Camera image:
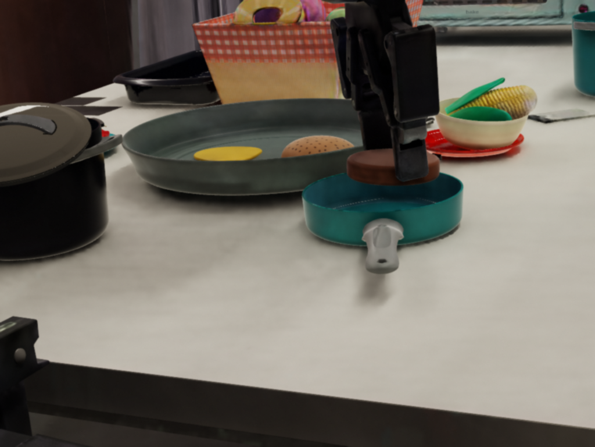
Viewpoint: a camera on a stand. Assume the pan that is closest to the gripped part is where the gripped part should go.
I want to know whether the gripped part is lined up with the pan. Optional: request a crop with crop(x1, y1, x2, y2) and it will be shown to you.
crop(275, 10, 595, 330)
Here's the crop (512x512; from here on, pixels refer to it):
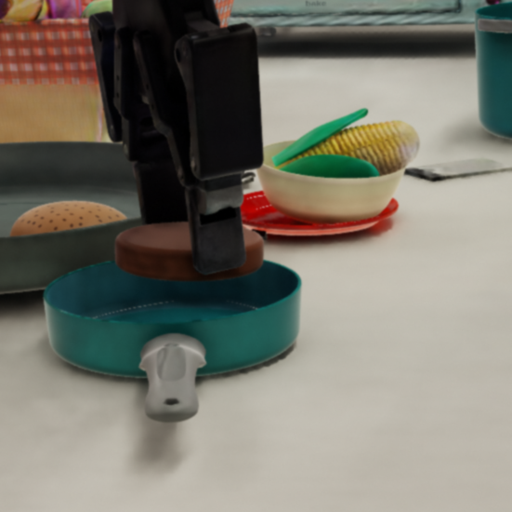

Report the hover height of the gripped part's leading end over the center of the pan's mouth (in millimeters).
8

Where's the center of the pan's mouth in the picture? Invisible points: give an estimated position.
(171, 286)

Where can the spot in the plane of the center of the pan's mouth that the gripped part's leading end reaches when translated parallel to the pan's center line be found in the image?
(189, 284)

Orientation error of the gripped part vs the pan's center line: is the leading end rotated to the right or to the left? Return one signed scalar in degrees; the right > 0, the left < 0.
-3

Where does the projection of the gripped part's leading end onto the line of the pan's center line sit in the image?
(170, 267)

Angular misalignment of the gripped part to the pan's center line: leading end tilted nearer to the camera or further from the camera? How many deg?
2° nearer

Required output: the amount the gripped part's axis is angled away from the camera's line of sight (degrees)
77

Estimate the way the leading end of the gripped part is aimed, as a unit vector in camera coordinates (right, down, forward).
[0.01, 0.96, 0.26]

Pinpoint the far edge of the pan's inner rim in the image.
(170, 254)

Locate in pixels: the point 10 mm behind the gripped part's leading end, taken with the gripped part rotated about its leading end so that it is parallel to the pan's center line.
(187, 243)

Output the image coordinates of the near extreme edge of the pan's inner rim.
(172, 322)

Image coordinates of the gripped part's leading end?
(188, 265)
